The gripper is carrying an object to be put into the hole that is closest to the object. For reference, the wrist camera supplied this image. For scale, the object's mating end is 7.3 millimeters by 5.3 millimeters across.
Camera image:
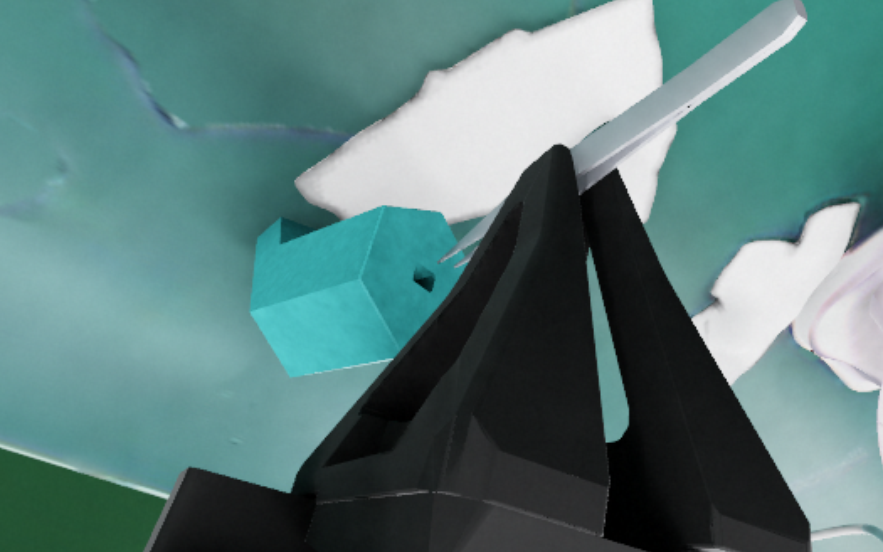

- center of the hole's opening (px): (424, 277)
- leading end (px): (446, 264)
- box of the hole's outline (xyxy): [412, 261, 436, 293]
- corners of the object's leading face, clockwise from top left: (436, 261), (455, 266), (455, 268), (436, 263)
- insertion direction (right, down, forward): [-0.80, 0.28, 0.53]
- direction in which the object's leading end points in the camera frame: [-0.53, 0.41, 0.74]
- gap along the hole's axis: 2.9 mm
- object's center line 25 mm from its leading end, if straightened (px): (516, 244)
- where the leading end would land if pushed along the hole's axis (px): (438, 267)
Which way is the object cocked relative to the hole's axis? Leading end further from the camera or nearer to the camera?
further
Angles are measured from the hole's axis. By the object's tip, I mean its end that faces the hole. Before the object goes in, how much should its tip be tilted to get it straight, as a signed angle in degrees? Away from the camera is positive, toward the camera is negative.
-19°
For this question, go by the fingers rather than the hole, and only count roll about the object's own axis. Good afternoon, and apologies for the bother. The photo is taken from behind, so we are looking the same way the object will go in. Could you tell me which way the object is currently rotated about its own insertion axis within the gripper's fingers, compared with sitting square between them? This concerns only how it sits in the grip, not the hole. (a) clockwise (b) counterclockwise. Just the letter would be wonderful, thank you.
b
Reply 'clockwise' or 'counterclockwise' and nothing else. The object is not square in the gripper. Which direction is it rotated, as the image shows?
counterclockwise
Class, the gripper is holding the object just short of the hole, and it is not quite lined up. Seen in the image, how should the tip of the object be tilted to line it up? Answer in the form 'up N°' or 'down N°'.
up 11°
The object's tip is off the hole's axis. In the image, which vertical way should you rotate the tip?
Up
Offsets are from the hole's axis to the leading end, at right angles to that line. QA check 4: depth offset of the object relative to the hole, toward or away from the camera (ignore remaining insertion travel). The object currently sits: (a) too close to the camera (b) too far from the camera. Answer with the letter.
b
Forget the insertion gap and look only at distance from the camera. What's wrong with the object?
Too far from the camera.
